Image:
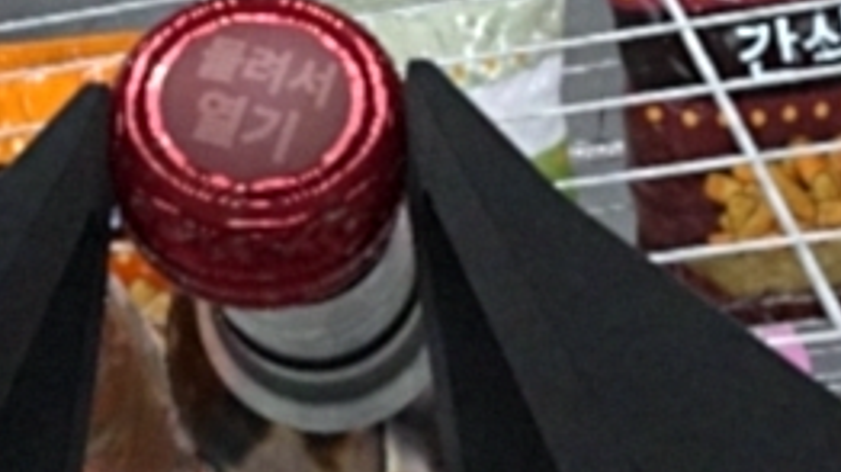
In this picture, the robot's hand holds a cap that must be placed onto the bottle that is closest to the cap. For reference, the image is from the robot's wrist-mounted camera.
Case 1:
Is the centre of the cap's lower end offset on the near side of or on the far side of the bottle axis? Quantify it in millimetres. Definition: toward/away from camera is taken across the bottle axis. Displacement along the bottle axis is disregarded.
near side, 4.5 mm
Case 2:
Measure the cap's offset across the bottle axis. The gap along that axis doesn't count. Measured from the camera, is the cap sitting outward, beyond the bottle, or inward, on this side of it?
Inward
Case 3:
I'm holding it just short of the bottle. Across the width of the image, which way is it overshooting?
To the left.
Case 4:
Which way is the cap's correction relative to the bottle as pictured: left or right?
Right
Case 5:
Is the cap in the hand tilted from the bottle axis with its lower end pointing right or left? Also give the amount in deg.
left, 9 degrees
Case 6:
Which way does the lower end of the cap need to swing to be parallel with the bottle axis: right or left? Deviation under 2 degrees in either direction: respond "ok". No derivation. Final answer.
right
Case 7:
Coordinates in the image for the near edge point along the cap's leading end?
(306, 308)
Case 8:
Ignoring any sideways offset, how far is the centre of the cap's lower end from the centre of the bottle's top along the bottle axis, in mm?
21.5 mm
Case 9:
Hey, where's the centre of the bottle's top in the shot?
(299, 207)
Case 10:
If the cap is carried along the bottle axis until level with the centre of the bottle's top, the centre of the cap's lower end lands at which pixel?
(286, 243)
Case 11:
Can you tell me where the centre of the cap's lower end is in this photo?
(259, 170)
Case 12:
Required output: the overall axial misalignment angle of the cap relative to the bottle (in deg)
10 degrees
